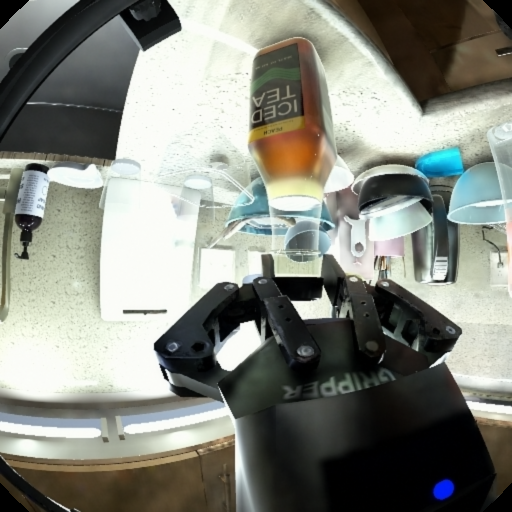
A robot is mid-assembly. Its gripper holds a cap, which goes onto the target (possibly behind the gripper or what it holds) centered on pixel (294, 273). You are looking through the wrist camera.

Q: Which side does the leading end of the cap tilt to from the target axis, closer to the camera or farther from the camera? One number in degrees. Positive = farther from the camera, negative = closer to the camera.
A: 4
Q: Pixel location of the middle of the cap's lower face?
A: (296, 277)
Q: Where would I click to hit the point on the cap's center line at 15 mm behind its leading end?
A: (296, 298)
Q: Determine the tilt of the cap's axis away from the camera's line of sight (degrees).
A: 88 degrees
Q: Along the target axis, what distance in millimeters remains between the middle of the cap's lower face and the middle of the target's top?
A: 2.6 mm
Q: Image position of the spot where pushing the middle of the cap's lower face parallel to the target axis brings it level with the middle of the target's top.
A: (296, 273)
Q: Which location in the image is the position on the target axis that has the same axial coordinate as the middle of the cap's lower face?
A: (294, 277)
